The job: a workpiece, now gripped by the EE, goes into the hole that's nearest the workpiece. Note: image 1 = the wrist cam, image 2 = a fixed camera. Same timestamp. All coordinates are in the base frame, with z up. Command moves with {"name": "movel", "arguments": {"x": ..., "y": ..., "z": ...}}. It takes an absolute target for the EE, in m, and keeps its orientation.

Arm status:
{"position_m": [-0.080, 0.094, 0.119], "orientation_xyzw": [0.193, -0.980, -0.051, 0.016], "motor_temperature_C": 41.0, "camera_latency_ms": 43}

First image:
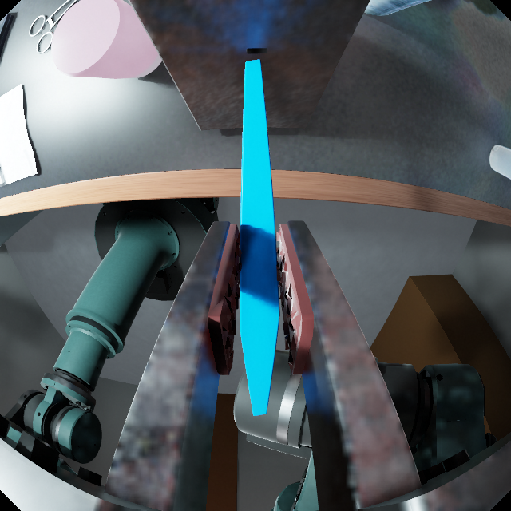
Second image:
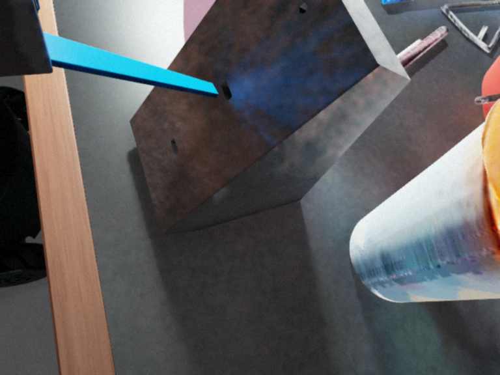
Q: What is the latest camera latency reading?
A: 43 ms
